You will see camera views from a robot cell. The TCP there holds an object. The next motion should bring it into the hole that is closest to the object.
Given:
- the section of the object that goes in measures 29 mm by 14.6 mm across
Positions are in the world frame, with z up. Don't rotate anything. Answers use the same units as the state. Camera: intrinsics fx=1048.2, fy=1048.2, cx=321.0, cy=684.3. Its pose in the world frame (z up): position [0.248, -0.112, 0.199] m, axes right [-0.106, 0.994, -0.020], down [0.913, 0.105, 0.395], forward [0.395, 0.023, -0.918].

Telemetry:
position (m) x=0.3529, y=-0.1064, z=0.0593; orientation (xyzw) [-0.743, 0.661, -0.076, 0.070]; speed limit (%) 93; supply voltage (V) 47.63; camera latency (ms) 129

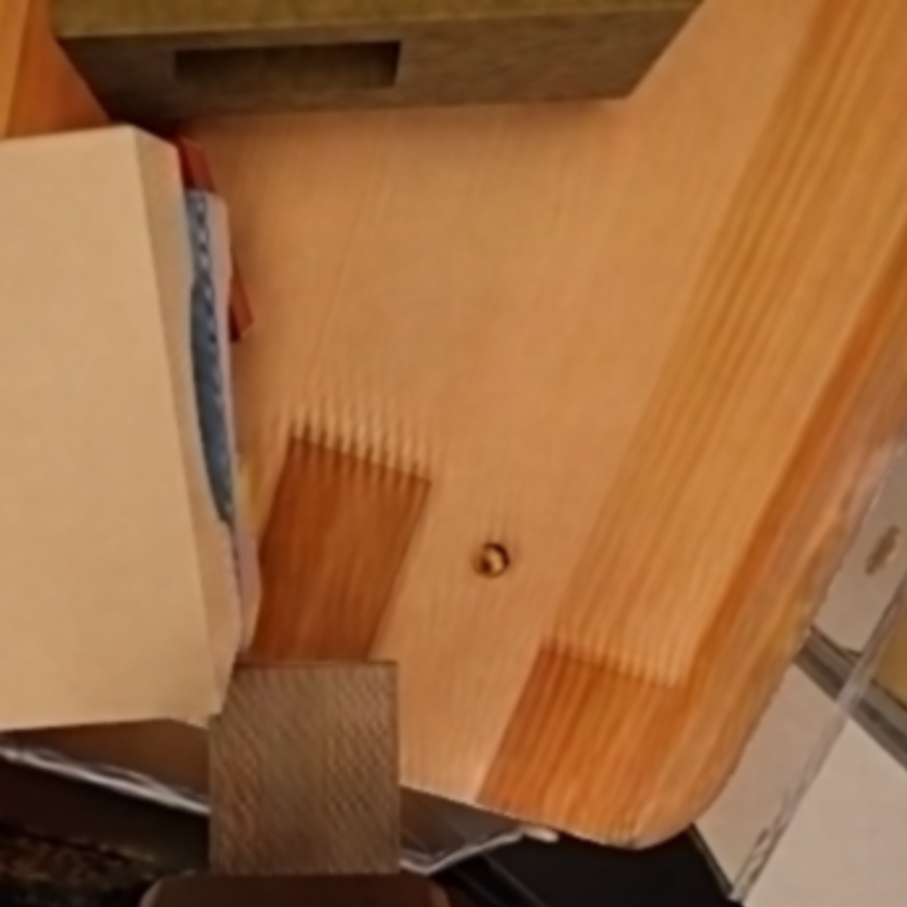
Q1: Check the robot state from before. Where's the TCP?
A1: x=0.3529, y=-0.1064, z=0.0593

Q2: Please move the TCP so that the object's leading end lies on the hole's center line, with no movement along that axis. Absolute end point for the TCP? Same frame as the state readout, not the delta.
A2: x=0.3515, y=-0.1061, z=0.0658

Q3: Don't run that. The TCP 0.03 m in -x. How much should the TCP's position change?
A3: x=-0.0300, y=0.0000, z=0.0000
